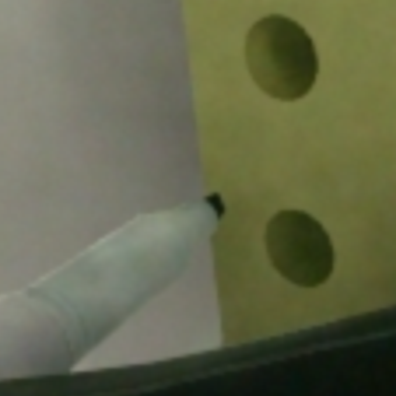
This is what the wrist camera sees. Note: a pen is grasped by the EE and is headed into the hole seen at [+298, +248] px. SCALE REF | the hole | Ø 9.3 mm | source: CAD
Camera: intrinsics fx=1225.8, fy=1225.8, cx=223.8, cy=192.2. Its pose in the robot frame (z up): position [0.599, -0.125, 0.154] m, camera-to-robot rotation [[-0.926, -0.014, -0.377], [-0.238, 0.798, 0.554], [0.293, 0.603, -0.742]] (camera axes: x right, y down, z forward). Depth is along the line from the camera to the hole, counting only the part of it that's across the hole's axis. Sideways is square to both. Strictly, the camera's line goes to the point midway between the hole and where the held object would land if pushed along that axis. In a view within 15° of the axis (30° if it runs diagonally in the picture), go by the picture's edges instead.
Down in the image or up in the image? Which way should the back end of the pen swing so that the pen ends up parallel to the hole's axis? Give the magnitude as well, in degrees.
up, 4 deg
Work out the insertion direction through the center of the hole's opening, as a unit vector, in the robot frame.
[-0.82, 0.00, -0.57]
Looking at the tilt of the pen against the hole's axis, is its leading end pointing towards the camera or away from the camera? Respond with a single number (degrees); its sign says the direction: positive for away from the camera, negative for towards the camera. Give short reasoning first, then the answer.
Leading end at (219, 203)
30 mm back along its center line: (52, 324)
If it were straight, that would be at (29, 309)
The difference has a component of 10.9 px towards the camera
At about 6.48 px/mm, that's 10.9 / 6.48 = 1.7 mm
Its back end leans asin(1.7 / 30) = 3° that way, so its leading end points away from the camera
=> 3
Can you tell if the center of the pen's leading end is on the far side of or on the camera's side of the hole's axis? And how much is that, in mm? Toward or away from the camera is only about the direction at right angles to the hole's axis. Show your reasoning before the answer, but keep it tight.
Leading end at (219, 203), hole at (298, 248)
Gap along the axis ≈ 2.0 mm
Pushed straight in, it lands at (230, 197)
Its miss has a component of 31.7 px away from the camera
Scale that way ≈ 6.62 px/mm
Offset = 31.7 / 6.62 = 4.8 mm
=> far side, 4.8 mm
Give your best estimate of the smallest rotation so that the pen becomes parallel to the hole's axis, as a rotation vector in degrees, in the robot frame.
[0, 6, 0]
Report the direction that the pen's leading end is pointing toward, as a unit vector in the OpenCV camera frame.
[0.52, -0.37, 0.77]
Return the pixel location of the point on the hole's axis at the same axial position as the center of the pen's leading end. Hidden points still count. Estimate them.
(288, 255)
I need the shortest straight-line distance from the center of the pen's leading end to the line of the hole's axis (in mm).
10.1 mm
